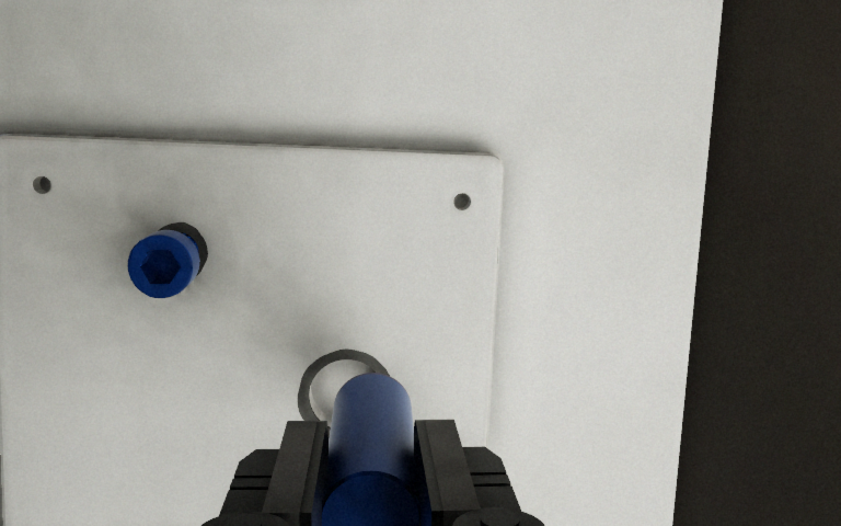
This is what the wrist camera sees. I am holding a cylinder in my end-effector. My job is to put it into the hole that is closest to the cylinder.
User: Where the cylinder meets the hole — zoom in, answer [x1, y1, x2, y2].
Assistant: [240, 206, 560, 526]
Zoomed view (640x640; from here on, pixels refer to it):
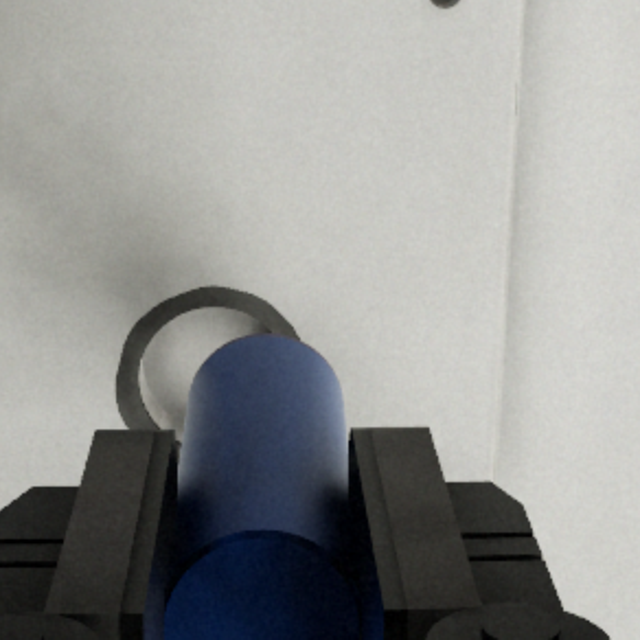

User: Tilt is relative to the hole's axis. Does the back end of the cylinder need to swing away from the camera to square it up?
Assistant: No

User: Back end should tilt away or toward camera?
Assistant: toward

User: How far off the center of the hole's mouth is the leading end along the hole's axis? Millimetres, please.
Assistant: 16.2 mm

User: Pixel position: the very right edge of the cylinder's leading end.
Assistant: [343, 408]

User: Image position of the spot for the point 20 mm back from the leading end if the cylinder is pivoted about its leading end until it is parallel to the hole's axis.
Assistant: [265, 476]

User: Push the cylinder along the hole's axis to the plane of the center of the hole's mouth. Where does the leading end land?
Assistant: [265, 359]

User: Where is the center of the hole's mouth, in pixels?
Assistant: [214, 380]

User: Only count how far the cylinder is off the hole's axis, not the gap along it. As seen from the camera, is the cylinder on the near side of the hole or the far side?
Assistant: near

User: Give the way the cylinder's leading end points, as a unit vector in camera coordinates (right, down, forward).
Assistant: [-0.04, -0.20, 0.98]

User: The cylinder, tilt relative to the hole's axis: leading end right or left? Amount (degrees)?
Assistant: 0°

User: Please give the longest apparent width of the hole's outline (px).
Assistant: 153 px

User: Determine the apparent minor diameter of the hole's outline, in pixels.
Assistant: 144 px

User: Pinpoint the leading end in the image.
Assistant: [265, 406]
